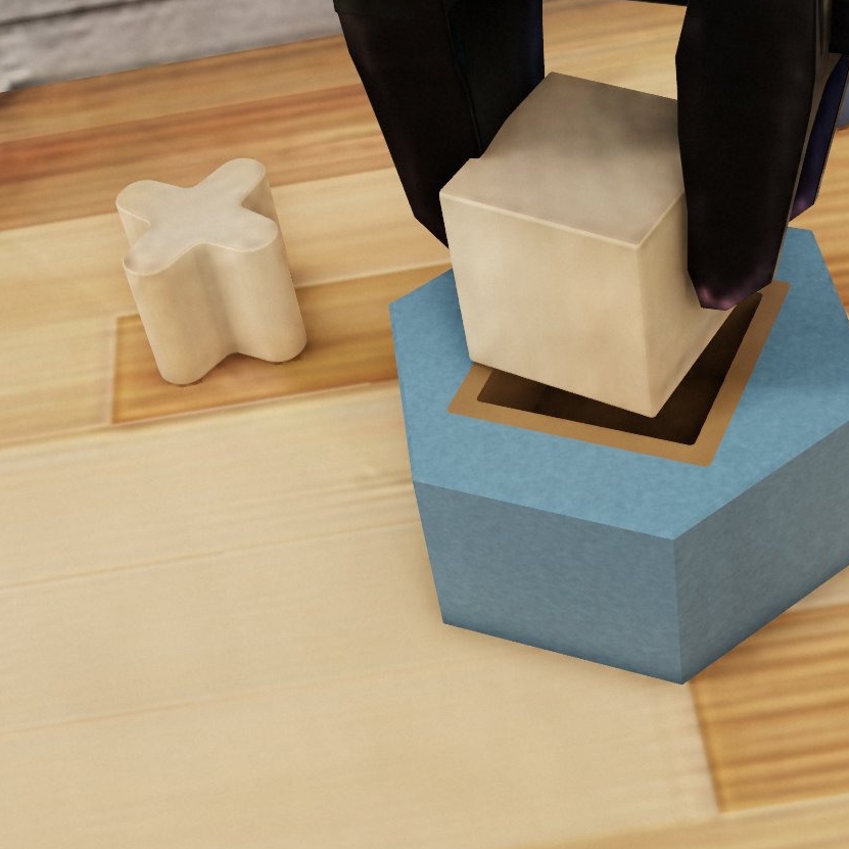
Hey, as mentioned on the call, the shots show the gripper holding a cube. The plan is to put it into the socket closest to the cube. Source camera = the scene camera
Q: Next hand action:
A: Twist the cube 9° anticlockwise, as seen from its tail end. Move the cube 1.3 mm to the right and 4.2 mm toward the viewer. Then push it straight in.
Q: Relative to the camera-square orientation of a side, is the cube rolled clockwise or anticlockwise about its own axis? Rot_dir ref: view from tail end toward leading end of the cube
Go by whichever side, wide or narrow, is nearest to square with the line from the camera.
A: clockwise
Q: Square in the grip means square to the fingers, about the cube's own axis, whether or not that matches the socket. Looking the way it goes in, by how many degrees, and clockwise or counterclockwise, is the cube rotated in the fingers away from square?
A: It's rotated 8° clockwise away from square.
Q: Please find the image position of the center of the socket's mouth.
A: (621, 346)
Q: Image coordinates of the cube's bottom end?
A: (610, 324)
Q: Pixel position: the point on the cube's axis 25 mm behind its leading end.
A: (594, 181)
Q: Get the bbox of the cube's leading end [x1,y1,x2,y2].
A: [468, 238, 751, 421]
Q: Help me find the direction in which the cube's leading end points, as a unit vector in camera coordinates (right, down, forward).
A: [0.14, 0.67, 0.73]
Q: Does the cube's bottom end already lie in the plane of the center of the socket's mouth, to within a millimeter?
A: yes
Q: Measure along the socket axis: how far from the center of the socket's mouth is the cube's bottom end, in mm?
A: 0.5 mm
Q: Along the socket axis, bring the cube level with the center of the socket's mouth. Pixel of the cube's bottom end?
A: (610, 327)
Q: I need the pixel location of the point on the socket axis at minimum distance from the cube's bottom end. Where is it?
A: (621, 343)
